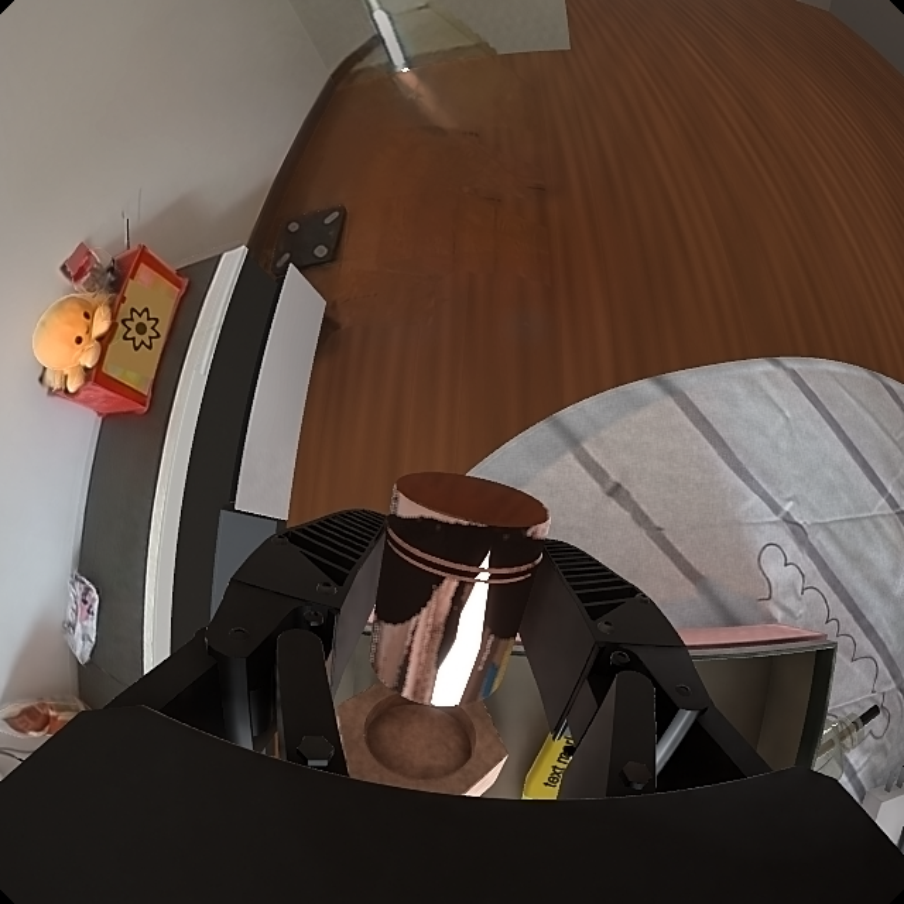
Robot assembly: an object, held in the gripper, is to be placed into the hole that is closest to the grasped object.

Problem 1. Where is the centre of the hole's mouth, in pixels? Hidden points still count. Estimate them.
(420, 732)
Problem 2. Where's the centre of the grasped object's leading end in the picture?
(435, 662)
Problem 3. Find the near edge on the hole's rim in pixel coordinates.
(411, 778)
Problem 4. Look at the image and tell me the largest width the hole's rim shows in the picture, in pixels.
113
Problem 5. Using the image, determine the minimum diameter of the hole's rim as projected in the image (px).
88
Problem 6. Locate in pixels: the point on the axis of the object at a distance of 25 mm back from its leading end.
(451, 597)
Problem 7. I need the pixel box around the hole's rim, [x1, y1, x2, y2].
[364, 691, 476, 779]
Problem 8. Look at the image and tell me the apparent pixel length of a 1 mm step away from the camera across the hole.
1.9
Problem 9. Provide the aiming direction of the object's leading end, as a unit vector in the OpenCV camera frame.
[-0.19, 0.96, 0.19]
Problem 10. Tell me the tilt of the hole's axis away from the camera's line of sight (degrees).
33.5
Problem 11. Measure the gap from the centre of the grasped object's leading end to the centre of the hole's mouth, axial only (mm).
53.2
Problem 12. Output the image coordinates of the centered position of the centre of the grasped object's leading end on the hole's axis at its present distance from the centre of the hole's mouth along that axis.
(437, 646)
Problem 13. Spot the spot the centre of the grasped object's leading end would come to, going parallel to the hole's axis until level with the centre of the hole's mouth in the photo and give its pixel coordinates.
(419, 746)
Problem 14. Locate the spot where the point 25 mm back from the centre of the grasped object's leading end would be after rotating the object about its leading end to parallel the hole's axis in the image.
(447, 603)
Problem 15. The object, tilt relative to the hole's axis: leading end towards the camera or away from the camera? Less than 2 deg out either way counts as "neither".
Towards
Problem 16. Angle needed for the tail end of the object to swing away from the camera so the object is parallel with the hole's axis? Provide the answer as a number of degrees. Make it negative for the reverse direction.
-8.5
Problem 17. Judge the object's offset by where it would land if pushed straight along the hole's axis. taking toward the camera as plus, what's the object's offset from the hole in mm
+7.1 mm
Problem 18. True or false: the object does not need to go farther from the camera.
False
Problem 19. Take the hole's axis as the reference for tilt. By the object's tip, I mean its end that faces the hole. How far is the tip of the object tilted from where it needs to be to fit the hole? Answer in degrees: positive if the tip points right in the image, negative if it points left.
-1.8°
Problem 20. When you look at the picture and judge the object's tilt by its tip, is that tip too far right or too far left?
The tip is too far left.
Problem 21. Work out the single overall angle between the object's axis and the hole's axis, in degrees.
8.7
